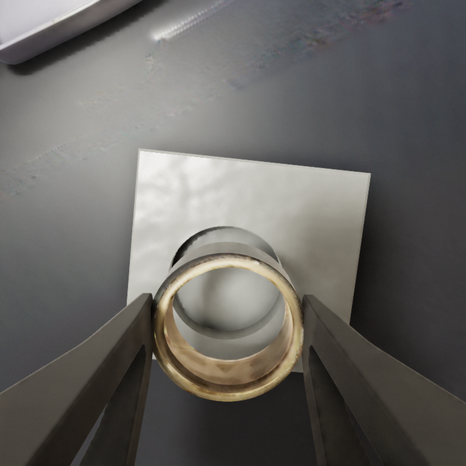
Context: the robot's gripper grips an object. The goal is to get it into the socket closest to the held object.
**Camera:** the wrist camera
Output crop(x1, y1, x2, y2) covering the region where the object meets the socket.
crop(110, 150, 370, 410)
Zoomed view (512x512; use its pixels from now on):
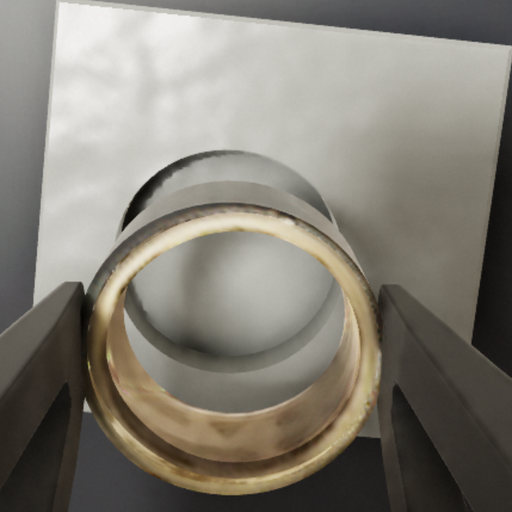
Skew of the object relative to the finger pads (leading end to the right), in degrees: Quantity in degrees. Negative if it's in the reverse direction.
0
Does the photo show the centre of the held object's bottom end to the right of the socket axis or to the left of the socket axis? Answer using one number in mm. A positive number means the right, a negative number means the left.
0.4
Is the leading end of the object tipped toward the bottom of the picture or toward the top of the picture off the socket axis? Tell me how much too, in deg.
up, 3°
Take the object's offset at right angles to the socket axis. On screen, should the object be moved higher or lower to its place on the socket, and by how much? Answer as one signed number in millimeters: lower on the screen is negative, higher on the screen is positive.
+0.7 mm
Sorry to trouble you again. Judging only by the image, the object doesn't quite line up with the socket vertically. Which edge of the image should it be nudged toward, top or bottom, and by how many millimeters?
Top, 0.7 mm
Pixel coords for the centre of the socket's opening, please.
(229, 263)
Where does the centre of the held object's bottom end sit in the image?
(232, 313)
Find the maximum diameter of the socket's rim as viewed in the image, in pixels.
231 px
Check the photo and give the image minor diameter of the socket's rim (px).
222 px
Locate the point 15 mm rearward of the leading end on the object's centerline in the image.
(232, 348)
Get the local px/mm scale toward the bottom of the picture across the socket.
4.8
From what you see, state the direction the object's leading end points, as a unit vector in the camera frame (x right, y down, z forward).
[-0.01, -0.16, 0.99]
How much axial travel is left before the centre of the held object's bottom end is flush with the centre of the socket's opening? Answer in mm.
Unclear from nearly end-on: about 26 to 44 mm. A side view would help.
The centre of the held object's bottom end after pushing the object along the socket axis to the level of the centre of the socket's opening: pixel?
(230, 266)
